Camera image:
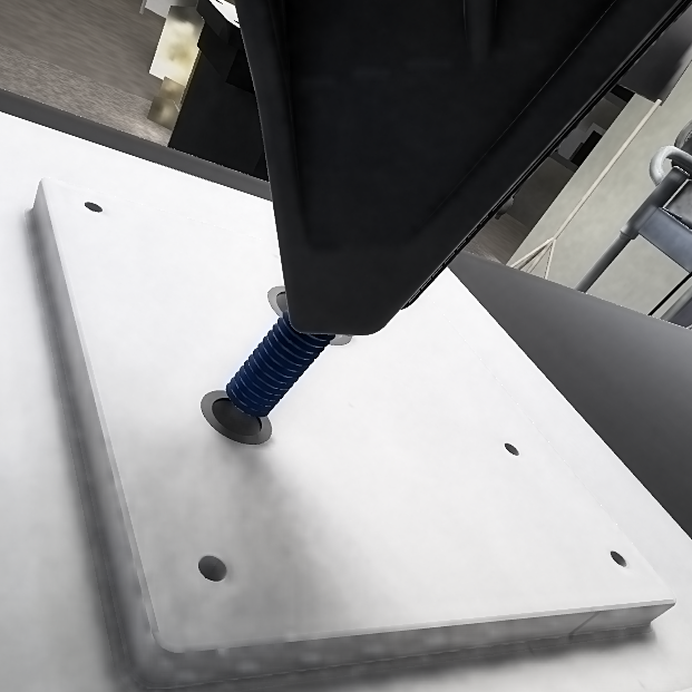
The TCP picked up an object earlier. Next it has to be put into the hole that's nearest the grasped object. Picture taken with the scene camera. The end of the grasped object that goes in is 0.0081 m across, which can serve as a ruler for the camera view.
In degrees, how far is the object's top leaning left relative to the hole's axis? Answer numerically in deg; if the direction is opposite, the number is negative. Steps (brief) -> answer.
Lower end at (246, 400)
10 mm back along its center line: (283, 356)
If it were straight, that would be at (274, 351)
The difference has a component of 9.9 px right
At about 6.66 px/mm, that's 9.9 / 6.66 = 1.5 mm
Its top leans asin(1.5 / 10) = 9° that way, so its lower end points left
Answer: -9

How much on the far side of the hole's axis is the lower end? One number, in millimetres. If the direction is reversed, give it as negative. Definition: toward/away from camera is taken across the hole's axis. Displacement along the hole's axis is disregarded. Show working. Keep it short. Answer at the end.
Lower end at (246, 400), hole at (237, 416)
Gap along the axis ≈ 3.4 mm
Pushed straight in, it lands at (238, 415)
Its miss has a component of 1.4 px away from the camera
Scale that way ≈ 3.49 px/mm
Offset = 1.4 / 3.49 = 0.4 mm
Answer: +0.4

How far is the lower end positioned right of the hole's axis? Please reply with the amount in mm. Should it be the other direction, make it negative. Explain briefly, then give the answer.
Lower end at (246, 400), hole at (237, 416)
Gap along the axis ≈ 3.4 mm
Pushed straight in, it lands at (238, 415)
Its miss has a component of 0.6 px right
Scale that way ≈ 6.19 px/mm
Offset = 0.6 / 6.19 = 0.1 mm
Answer: +0.1

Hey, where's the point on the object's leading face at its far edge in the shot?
(253, 388)

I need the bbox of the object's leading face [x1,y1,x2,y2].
[225, 381, 268, 419]

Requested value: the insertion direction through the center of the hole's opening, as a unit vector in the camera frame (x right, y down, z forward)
[-0.43, 0.69, 0.58]

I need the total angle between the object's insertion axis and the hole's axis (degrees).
9°
